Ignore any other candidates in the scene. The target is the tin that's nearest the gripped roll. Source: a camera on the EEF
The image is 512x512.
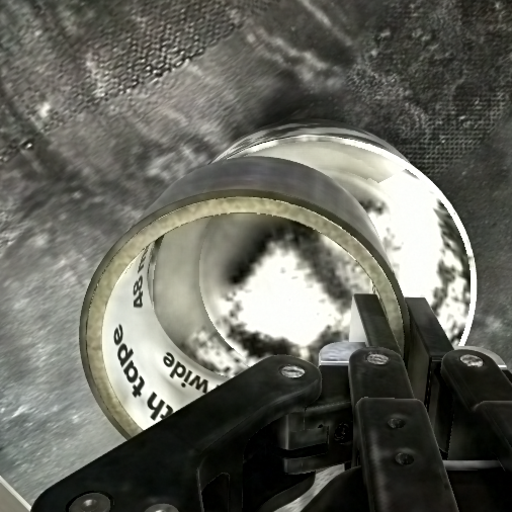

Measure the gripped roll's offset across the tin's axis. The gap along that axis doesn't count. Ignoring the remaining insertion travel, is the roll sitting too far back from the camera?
No.
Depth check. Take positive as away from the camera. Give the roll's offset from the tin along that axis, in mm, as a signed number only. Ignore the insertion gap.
-8.7
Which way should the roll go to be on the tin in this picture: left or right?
right
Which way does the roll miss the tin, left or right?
left
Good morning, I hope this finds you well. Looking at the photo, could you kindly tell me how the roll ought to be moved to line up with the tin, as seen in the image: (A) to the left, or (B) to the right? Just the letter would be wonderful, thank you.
B
